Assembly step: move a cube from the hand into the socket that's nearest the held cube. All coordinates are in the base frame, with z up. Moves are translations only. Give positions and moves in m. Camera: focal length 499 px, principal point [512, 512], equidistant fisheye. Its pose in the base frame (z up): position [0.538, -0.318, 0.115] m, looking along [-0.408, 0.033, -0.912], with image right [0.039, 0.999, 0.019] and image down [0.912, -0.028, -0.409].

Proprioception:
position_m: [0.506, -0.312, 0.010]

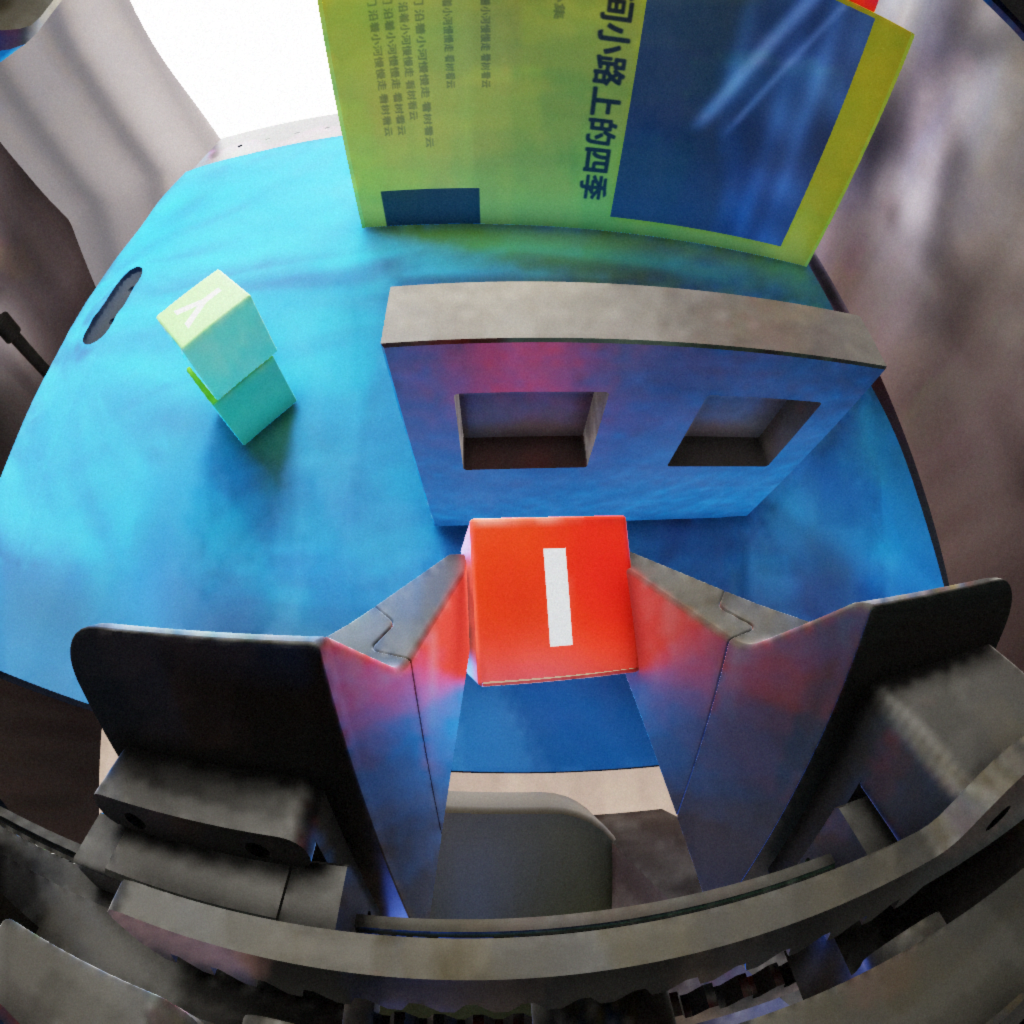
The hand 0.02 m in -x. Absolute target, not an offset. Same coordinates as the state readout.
[0.486, -0.312, 0.010]
